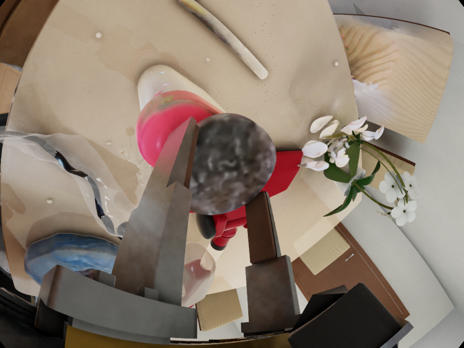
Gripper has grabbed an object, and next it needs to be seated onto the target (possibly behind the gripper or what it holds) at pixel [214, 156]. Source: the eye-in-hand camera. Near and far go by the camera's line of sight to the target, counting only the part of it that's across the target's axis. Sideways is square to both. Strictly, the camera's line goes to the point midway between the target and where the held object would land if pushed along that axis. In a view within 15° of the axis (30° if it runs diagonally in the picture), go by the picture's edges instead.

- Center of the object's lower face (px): (222, 166)
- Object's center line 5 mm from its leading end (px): (224, 171)
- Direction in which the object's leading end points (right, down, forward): [-0.31, -0.51, 0.80]
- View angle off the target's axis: 44.2°
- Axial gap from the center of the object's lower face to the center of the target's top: 10.9 mm
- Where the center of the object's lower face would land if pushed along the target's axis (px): (215, 156)
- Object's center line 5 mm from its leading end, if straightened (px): (225, 172)
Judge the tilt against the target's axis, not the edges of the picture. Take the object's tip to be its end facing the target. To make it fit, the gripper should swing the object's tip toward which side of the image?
Left
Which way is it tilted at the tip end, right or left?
right
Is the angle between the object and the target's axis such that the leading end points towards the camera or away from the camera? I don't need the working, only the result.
Away
